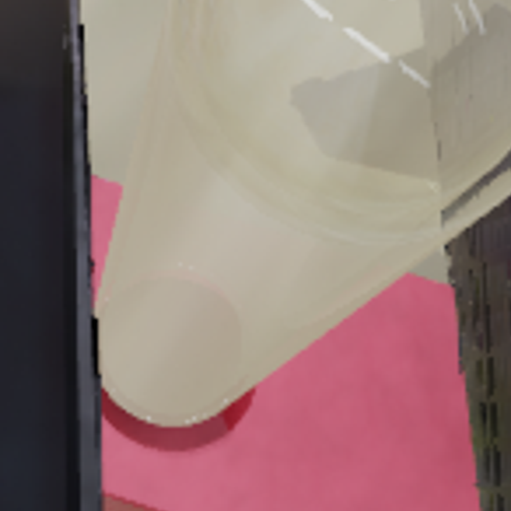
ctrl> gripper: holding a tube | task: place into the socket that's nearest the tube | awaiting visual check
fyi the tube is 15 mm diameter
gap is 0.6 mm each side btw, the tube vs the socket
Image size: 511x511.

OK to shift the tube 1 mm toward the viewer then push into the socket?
Not yet. Tilt the tube's back end 13° away from the viewer, pivoting on its lower end. Then make that move, and guide it straight in.

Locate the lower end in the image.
[171, 341]

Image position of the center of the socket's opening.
[170, 362]

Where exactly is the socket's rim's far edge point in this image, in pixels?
[188, 280]

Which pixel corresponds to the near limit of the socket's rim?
[152, 448]

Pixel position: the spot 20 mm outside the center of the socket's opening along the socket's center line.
[186, 292]

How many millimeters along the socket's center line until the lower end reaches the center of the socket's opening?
4 mm

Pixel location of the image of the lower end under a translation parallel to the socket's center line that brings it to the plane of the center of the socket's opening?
[168, 355]

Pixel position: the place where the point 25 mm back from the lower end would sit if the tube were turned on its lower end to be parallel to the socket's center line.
[191, 247]
